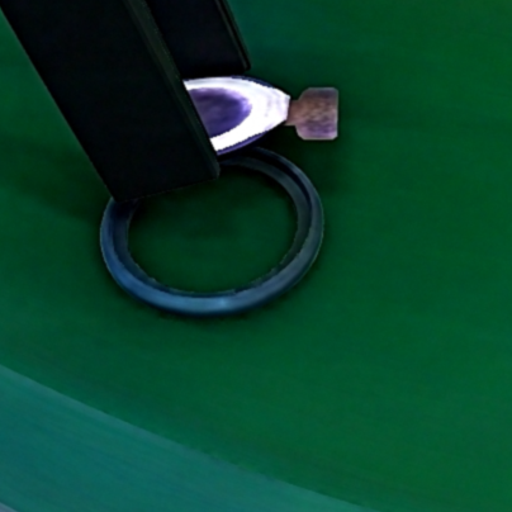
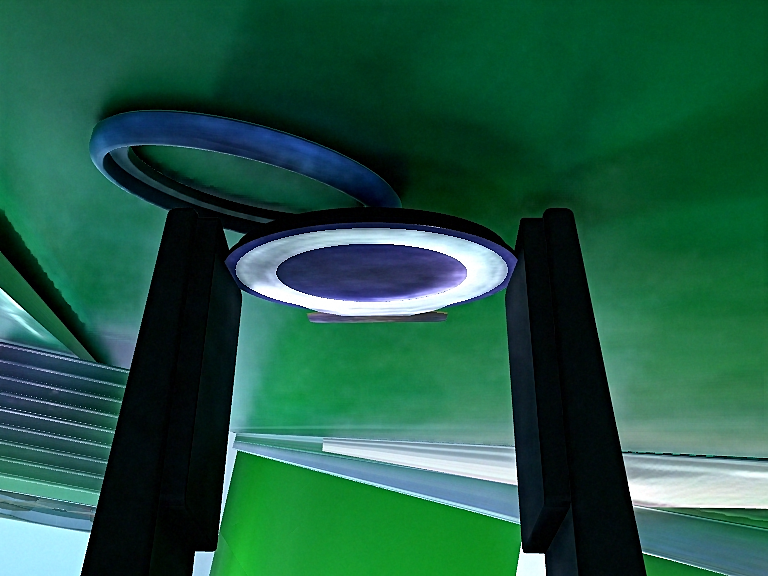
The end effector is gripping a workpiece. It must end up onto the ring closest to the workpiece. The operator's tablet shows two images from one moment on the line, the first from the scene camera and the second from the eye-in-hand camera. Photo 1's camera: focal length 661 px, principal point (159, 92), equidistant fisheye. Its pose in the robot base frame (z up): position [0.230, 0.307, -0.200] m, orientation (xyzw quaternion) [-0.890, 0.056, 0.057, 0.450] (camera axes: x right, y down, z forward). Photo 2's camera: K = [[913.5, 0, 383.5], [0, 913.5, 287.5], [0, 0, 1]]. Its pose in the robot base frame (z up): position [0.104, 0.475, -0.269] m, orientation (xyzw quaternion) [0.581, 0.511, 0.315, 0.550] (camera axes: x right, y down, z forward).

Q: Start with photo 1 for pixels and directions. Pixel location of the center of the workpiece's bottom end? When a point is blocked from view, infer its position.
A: (222, 122)
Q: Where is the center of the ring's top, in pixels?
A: (209, 213)
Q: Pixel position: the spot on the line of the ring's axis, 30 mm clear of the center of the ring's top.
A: (193, 106)
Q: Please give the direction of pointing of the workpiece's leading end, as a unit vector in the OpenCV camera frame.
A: [0.19, 0.90, 0.40]
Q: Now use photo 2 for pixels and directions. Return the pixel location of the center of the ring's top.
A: (244, 201)
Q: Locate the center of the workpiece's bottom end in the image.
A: (373, 271)
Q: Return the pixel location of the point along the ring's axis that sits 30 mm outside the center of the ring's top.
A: (200, 386)
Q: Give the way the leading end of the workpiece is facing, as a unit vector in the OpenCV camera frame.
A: [0.00, -0.96, 0.29]
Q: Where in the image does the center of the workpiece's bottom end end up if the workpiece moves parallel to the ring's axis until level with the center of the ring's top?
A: (382, 227)
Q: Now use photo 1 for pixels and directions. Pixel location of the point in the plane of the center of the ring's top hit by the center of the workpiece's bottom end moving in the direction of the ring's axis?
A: (225, 145)
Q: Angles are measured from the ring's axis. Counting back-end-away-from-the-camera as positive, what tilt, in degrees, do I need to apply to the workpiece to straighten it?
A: -12.3 degrees
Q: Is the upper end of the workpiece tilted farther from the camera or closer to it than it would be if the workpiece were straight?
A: farther
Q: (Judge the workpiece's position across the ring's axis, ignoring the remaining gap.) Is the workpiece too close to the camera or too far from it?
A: Too far
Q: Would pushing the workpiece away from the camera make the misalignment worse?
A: Yes
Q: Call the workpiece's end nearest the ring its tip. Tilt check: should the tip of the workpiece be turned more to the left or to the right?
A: left
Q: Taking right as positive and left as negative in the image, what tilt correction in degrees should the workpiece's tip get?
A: -2.2°
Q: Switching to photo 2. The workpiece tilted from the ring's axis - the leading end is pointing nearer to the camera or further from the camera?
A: Further
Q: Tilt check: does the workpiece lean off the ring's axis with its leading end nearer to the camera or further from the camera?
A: Further
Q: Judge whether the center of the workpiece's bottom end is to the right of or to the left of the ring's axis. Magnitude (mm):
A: 22 mm right
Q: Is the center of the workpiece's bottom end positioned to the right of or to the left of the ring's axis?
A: Right
